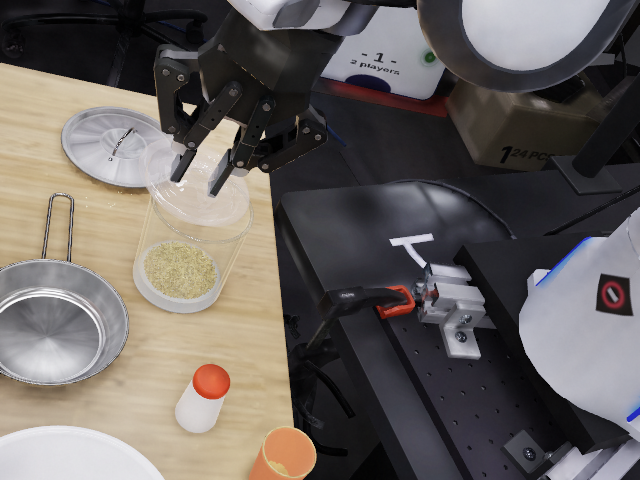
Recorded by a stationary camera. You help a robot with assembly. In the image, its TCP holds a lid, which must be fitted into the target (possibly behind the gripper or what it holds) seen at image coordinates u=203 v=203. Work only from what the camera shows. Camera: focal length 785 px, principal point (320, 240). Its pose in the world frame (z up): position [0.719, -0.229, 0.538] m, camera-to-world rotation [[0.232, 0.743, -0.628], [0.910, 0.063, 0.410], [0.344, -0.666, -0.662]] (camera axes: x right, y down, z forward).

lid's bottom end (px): (190, 190)
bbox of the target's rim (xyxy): [155, 169, 250, 240]
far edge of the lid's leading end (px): (199, 163)
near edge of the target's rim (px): (192, 236)
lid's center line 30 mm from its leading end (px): (205, 164)
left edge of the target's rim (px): (156, 187)
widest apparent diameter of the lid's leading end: 96 px
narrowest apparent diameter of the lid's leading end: 60 px
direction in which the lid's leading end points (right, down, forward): [-0.49, 0.63, 0.60]
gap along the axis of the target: 18 mm
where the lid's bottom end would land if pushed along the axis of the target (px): (185, 206)
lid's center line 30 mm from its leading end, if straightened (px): (199, 163)
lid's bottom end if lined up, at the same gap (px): (209, 188)

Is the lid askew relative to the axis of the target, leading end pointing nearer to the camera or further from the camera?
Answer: nearer

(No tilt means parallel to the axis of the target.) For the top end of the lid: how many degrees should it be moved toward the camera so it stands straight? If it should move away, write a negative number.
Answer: +2°

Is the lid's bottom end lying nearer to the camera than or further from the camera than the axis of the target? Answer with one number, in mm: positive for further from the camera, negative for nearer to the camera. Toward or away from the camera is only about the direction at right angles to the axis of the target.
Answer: -10

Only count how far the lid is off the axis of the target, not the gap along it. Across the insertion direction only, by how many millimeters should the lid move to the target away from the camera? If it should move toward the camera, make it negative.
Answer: +10 mm

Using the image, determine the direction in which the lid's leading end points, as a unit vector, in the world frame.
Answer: [-0.02, -0.16, -0.99]

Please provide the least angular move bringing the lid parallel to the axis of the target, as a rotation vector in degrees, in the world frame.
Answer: [9, -1, 0]

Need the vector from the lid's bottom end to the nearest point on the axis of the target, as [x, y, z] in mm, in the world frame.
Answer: [-4.5, 16.4, 0.0]

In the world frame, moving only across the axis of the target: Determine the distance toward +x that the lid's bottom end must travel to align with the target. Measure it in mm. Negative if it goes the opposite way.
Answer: -5

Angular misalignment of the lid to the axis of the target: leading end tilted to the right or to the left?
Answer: left

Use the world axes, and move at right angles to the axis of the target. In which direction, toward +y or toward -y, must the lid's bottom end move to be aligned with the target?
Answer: +y
